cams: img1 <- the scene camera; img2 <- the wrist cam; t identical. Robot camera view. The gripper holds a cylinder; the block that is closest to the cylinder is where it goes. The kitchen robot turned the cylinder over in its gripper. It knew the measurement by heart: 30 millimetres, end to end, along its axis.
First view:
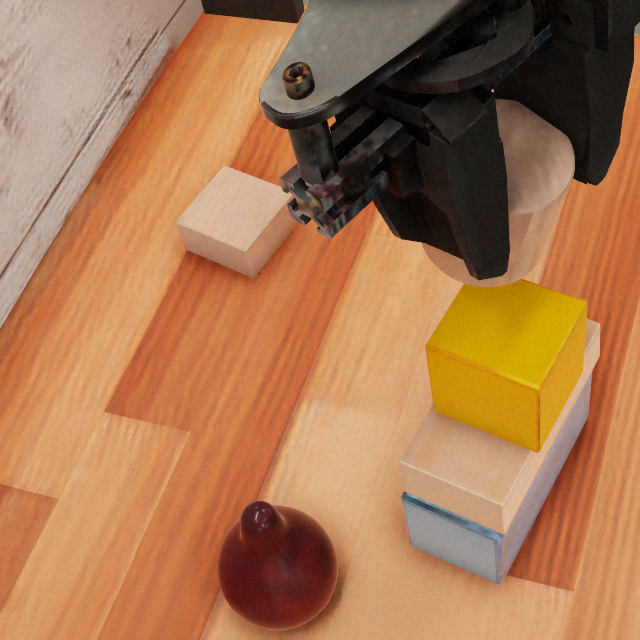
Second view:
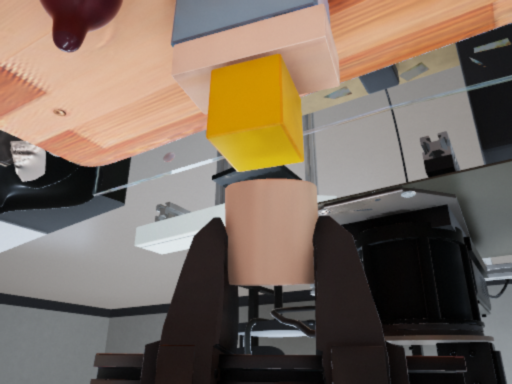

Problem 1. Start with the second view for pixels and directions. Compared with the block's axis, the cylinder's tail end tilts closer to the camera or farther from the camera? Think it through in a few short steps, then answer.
If it were straight, the cylinder would be seen about 66° from end-on
It's seen about 80° from end-on
Its tail end leans 80 - 66 = 14° farther from the camera, so its leading end points closer to the camera
Answer: Farther
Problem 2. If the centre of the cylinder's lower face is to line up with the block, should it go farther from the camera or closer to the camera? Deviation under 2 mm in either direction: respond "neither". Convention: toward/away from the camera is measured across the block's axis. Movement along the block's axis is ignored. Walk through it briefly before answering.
The second view: leading end at (270,187), block at (257,151)
The first view: leading end at (482,232), block at (506,322)
Let g be the gap along the axis, d the offset away from the second view's camera, and s the offset to the right in the second view
s ≈ 4.4 mm
In the second view it looks 11.6 mm out along the axis: 0.88 g + 0.48 d - 0.01 s = 11.6
In the first view it looks 20.7 mm out along the axis: 0.6 g - 0.56 d + 0.57 s = 20.7
Solving: g = 19.5 mm, d = -11.6 mm
Answer: Farther
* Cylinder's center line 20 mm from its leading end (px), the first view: (496,182)
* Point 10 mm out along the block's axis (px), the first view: (505,296)
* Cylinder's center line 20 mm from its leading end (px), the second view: (272,250)
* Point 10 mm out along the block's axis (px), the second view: (257,175)
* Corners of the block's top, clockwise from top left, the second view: (204,138), (283,123), (305,162), (237,173)
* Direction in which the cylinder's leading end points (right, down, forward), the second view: [-0.02, -0.99, 0.17]
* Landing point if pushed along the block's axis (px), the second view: (270,134)
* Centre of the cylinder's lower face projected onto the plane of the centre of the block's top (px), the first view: (484,286)
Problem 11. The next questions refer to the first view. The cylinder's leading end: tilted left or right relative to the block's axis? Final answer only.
Left
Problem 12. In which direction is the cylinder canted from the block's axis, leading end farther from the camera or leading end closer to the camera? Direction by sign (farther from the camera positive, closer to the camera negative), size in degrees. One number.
9
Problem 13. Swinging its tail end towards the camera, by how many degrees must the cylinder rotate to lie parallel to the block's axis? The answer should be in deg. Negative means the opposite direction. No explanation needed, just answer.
-9
